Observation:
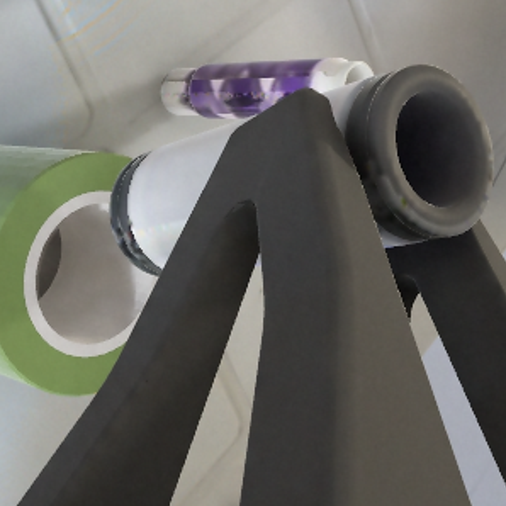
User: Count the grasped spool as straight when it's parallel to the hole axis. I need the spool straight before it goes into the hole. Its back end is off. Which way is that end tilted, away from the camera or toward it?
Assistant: Toward the camera.
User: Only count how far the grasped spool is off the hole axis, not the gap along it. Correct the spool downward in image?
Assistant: Yes
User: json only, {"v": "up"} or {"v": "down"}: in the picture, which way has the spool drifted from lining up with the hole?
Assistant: {"v": "up"}
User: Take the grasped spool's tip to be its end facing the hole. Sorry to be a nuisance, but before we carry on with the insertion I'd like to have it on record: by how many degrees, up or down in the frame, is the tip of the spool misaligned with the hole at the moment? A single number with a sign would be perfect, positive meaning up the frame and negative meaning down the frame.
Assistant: -11°
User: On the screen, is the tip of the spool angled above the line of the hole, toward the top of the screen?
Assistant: No
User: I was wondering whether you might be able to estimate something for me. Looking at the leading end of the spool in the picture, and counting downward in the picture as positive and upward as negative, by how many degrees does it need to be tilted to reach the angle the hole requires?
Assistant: -11°
